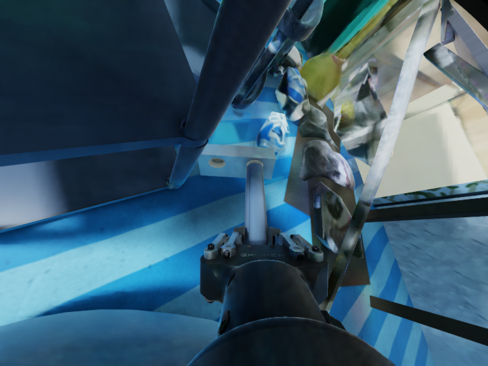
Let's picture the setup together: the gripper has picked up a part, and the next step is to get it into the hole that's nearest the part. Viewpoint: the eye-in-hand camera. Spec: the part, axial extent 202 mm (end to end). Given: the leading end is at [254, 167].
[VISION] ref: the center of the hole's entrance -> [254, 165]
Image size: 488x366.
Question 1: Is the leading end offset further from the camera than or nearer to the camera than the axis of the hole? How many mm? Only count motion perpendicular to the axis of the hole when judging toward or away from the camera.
Can't tell exactly from this view: somewhere between 5.0 mm nearer and 6.0 mm further. A closer look or another angle would help.

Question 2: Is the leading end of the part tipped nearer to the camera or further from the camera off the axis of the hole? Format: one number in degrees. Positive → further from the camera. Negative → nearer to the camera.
-4

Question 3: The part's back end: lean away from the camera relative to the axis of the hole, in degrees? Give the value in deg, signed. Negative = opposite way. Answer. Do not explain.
4

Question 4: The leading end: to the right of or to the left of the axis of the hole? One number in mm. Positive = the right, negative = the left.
-0.6
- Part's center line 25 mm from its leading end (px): [254, 175]
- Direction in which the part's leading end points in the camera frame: [0.03, -0.72, 0.70]
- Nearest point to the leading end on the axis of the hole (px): [254, 167]
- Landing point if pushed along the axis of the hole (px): [254, 165]
